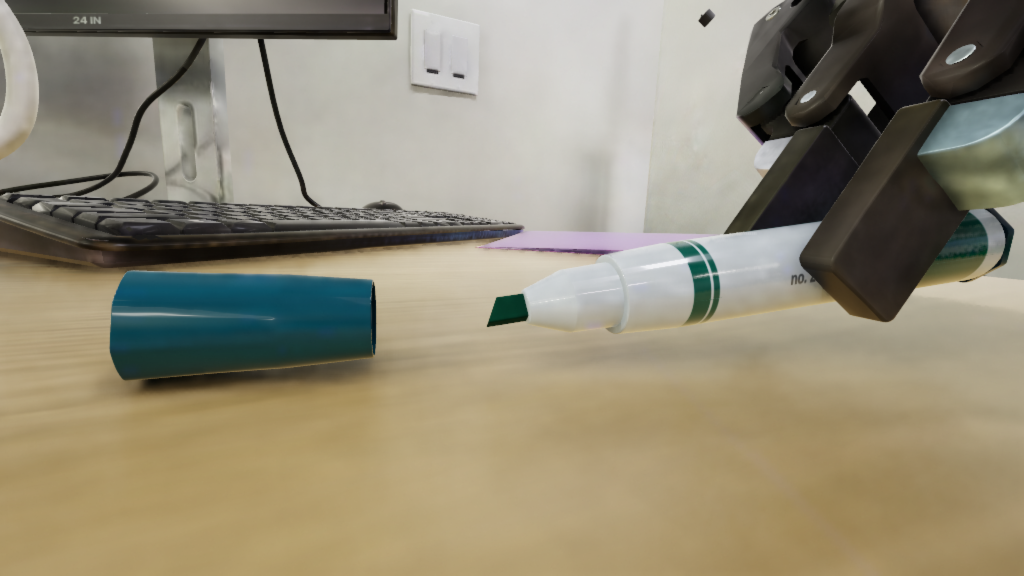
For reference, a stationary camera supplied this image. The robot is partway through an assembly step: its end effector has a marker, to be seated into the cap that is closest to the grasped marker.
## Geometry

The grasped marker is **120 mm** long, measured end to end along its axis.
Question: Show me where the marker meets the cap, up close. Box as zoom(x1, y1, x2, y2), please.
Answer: zoom(330, 150, 640, 460)
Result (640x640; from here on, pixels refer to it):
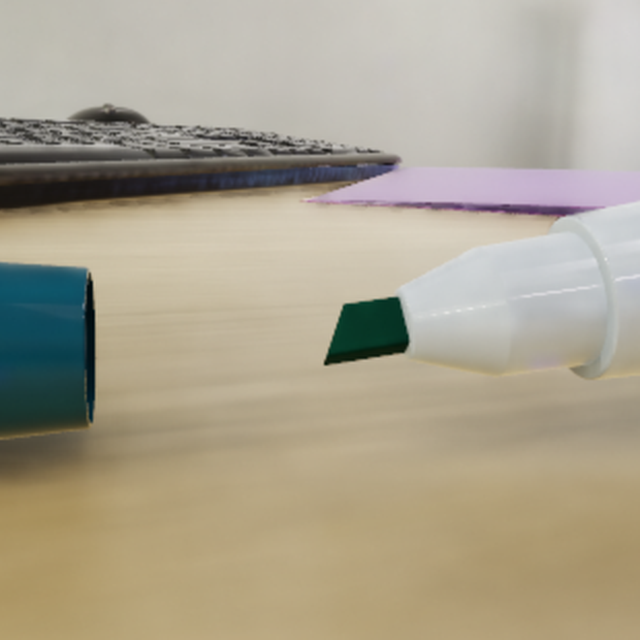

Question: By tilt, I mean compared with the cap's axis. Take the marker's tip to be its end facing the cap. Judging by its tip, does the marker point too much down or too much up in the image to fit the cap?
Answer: down

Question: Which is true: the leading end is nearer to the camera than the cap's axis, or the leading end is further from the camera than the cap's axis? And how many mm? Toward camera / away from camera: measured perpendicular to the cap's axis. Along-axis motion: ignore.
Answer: Can't tell exactly from this view: probably between 7 mm nearer and 4 mm further. A closer look or another angle would help.

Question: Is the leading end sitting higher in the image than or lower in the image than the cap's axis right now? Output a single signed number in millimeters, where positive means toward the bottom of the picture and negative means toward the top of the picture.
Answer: 0

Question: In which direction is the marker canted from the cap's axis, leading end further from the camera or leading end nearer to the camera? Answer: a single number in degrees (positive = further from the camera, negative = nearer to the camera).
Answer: 1

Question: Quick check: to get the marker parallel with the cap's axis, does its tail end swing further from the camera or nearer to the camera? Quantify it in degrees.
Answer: Further, 1 degree
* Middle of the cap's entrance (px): [90, 347]
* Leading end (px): [321, 346]
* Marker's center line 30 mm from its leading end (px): [629, 299]
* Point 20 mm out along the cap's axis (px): [319, 341]
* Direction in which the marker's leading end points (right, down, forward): [-0.96, 0.13, -0.24]
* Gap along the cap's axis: 19 mm
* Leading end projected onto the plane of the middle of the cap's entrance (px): [87, 353]
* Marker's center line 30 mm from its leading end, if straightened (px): [630, 338]
